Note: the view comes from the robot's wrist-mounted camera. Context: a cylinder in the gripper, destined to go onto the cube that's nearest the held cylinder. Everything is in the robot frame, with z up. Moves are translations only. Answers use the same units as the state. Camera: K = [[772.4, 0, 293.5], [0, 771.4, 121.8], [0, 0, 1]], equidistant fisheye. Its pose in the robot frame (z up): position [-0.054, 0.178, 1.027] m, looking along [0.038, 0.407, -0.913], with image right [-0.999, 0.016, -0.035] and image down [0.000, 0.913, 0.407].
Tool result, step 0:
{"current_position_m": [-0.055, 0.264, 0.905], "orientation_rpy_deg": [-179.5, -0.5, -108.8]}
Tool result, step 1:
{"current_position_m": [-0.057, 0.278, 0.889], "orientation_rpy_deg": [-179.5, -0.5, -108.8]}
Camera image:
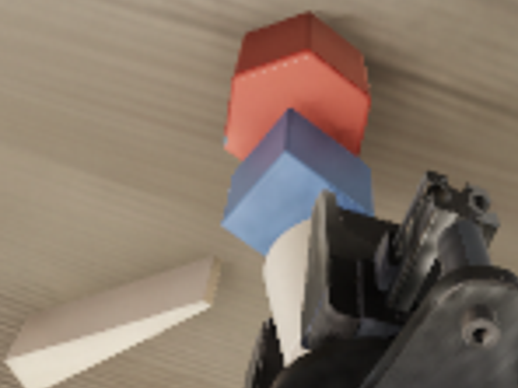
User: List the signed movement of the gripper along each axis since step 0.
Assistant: [-0.002, 0.014, -0.016]
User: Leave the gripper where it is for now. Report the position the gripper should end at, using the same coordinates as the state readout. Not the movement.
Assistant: [-0.057, 0.278, 0.889]
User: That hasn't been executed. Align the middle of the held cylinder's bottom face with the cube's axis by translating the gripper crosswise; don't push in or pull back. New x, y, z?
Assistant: [-0.050, 0.281, 0.889]
